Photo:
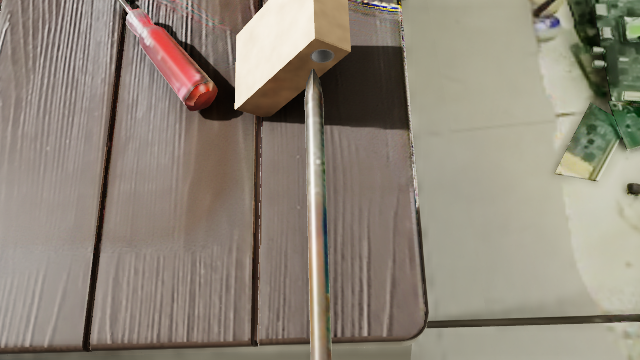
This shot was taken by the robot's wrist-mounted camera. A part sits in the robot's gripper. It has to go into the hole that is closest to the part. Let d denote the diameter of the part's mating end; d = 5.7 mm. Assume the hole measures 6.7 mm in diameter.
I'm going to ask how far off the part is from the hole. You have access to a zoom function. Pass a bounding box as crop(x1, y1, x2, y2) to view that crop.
crop(250, 20, 380, 150)
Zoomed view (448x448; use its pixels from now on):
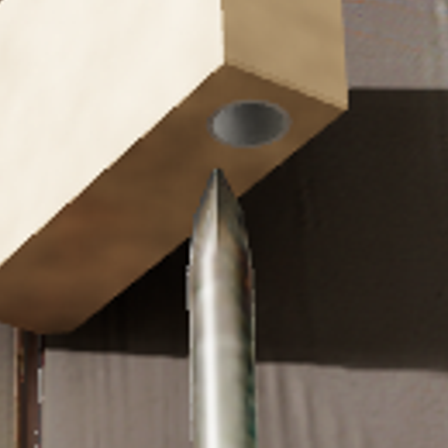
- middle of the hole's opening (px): (248, 124)
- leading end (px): (217, 169)
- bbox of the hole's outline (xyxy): [212, 103, 285, 145]
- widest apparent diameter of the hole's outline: 73 px
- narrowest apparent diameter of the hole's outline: 42 px
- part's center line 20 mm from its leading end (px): (223, 375)
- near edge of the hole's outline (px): (248, 103)
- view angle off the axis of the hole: 56°
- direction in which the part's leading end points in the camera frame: [-0.03, -0.95, 0.30]
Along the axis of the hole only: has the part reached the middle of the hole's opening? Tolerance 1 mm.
no
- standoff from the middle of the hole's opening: 5.9 mm
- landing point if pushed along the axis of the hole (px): (215, 115)
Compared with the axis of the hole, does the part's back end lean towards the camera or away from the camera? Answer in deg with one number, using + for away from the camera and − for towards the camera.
5
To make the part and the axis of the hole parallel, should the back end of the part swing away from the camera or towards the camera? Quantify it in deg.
towards, 5°
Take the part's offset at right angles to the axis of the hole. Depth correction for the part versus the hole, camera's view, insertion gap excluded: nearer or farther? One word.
farther
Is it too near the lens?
Yes
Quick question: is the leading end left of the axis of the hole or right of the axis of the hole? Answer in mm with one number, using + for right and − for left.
-3.0
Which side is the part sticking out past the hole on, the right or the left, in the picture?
left
